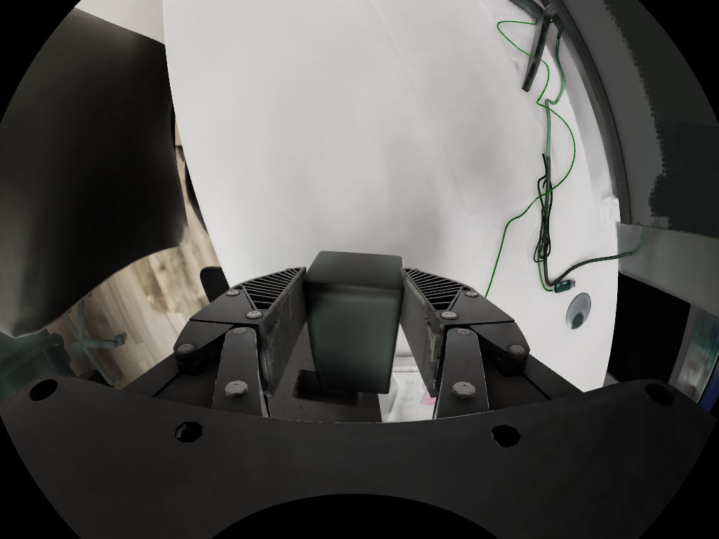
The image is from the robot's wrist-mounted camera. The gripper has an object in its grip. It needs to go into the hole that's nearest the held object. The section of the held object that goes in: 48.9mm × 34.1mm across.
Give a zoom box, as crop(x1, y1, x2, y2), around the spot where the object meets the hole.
crop(250, 220, 490, 460)
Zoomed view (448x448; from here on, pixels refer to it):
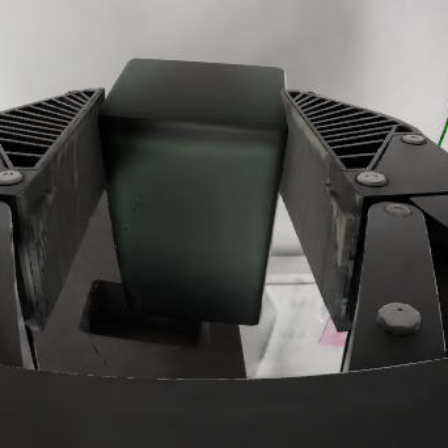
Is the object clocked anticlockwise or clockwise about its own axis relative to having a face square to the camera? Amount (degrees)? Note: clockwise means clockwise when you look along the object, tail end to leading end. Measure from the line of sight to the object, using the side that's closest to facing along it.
Clockwise, 7°
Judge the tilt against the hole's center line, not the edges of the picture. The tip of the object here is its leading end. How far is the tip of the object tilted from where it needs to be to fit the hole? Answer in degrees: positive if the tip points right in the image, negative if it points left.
+8°
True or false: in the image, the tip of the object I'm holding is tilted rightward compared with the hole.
True
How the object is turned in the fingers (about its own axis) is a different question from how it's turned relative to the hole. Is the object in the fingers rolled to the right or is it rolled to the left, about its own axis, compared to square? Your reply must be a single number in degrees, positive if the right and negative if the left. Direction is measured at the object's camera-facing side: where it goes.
-8
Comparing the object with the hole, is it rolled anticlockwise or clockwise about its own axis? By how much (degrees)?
Clockwise, 7°
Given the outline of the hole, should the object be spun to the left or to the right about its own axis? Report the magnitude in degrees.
Right, 7°
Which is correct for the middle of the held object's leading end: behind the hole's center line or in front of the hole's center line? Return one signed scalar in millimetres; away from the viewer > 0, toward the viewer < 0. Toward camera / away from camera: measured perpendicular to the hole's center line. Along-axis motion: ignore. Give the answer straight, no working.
-2.5
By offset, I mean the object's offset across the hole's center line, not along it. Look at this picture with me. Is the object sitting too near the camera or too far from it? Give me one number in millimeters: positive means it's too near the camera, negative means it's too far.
+2.5 mm
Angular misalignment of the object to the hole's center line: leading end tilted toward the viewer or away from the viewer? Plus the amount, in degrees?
Away, 18°
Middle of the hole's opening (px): x=147, y=312
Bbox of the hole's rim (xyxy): [77, 278, 211, 349]
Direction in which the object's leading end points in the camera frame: [-0.01, 0.86, 0.52]
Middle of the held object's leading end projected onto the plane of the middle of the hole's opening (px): x=190, y=324
